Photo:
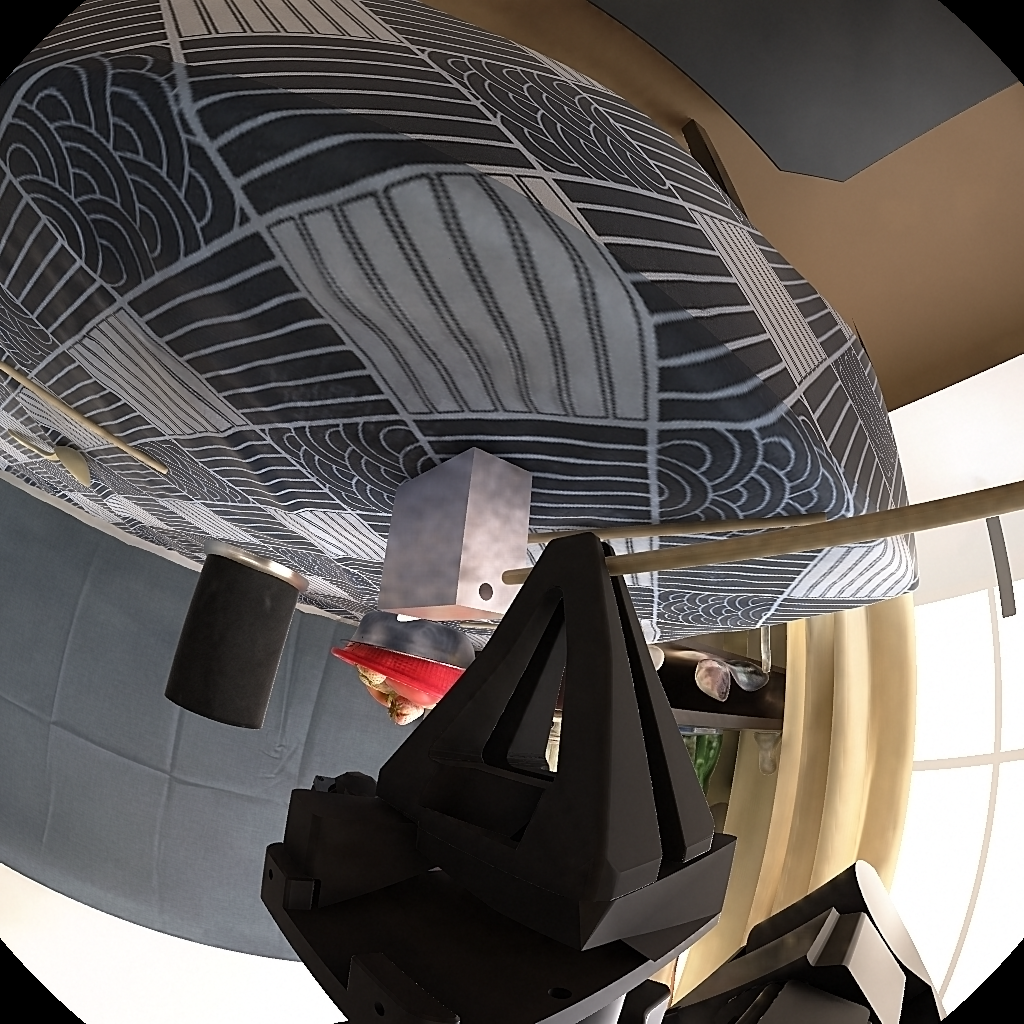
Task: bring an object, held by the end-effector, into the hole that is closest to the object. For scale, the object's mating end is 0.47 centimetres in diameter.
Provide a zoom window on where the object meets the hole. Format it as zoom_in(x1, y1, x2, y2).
zoom_in(440, 520, 540, 620)
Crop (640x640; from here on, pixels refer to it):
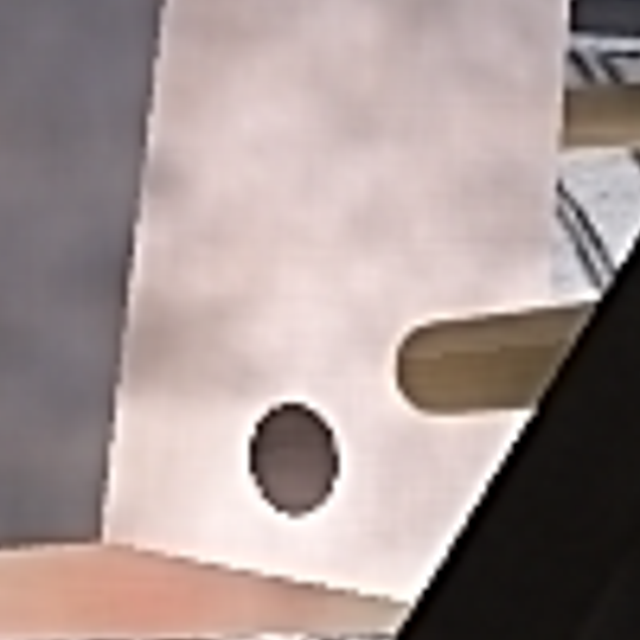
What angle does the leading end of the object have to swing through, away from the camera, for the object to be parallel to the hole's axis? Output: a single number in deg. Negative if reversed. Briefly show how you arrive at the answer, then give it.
Leading end at (421, 370)
10 mm back along its center line: (575, 354)
If it were straight, that would be at (571, 348)
The difference has a component of 2.9 px further from the camera
At about 16.63 px/mm, that's 2.9 / 16.63 = 0.2 mm
Its back end leans asin(0.2 / 10) = 1° that way, so its leading end points nearer to the camera
Answer: 1
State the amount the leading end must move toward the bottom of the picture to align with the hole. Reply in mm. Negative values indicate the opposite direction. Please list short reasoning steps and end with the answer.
Leading end at (421, 370), hole at (294, 459)
Gap along the axis ≈ 7.7 mm
Pushed straight in, it lands at (317, 385)
Its miss has a component of 70.1 px toward the top of the picture
Scale that way ≈ 20.98 px/mm
Offset = 70.1 / 20.98 = 3.3 mm
Answer: 3.3
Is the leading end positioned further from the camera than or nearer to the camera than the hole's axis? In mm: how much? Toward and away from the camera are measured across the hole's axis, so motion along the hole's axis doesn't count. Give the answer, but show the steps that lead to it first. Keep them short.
Leading end at (421, 370), hole at (294, 459)
Gap along the axis ≈ 7.7 mm
Pushed straight in, it lands at (317, 385)
Its miss has a component of 32.8 px further from the camera
Scale that way ≈ 16.44 px/mm
Offset = 32.8 / 16.44 = 2.0 mm
Answer: further, 2.0 mm
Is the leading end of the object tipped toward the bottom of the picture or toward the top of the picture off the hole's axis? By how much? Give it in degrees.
up, 2 degrees
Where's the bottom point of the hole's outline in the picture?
(302, 516)
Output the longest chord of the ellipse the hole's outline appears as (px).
115 px
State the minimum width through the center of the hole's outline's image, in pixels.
89 px
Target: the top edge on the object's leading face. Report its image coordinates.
(416, 323)
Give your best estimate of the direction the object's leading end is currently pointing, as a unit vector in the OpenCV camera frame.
[-0.68, 0.17, 0.72]
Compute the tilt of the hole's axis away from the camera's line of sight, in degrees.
38 degrees
